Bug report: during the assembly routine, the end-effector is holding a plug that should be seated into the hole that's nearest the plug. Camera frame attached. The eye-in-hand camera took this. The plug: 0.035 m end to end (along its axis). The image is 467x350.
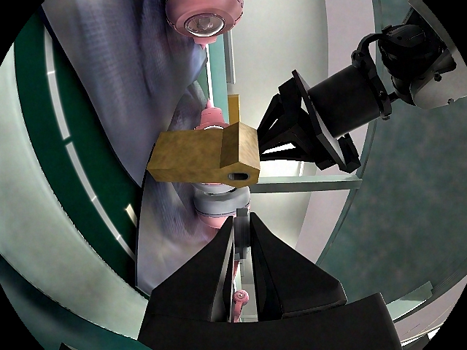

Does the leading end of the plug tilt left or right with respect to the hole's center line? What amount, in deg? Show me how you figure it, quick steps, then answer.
Leading end at (242, 208)
30 mm back along its center line: (243, 252)
If it were straight, that would be at (241, 251)
The difference has a component of 1.2 px right
At about 1.58 px/mm, that's 1.2 / 1.58 = 0.8 mm
Its back end leans asin(0.8 / 30) = 2° that way, so its leading end points left
Final answer: left, 2°
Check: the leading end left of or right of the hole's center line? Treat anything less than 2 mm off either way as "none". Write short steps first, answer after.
Leading end at (242, 208), hole at (238, 176)
Gap along the axis ≈ 28.3 mm
Pushed straight in, it lands at (242, 175)
Its miss has a component of 3.3 px right
Scale that way ≈ 1.28 px/mm
Offset = 3.3 / 1.28 = 2.6 mm
Final answer: right
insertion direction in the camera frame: [0.02, -0.82, 0.57]
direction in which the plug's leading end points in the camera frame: [0.00, -0.86, 0.51]
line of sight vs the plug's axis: 71°
